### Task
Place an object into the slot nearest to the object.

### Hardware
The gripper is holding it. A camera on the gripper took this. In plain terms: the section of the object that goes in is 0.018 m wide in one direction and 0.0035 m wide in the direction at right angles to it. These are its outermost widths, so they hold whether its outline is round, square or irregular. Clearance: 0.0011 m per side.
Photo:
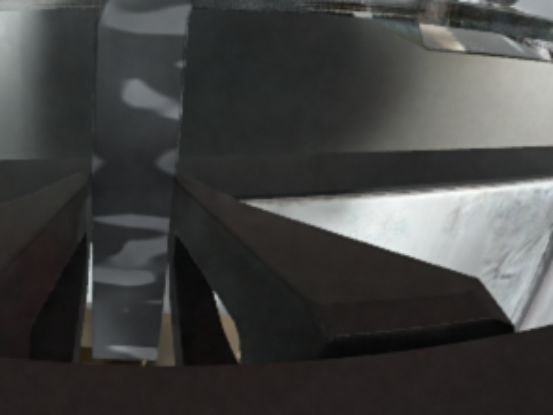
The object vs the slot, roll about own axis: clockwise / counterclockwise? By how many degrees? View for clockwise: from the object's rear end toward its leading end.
Clockwise, 3°
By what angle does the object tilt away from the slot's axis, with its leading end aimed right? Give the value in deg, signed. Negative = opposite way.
5
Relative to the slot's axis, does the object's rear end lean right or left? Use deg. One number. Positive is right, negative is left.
-5
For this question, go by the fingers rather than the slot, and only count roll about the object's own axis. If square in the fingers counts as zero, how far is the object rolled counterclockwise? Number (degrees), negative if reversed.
-1
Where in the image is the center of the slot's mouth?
x=109, y=355
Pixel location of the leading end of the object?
x=124, y=356
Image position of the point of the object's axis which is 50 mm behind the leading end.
x=132, y=207
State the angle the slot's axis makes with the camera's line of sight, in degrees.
40°
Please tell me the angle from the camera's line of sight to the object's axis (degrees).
39°
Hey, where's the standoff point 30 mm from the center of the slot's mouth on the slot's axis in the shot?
x=121, y=277
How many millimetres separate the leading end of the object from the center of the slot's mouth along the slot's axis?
1 mm
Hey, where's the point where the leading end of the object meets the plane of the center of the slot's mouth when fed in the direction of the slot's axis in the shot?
x=124, y=357
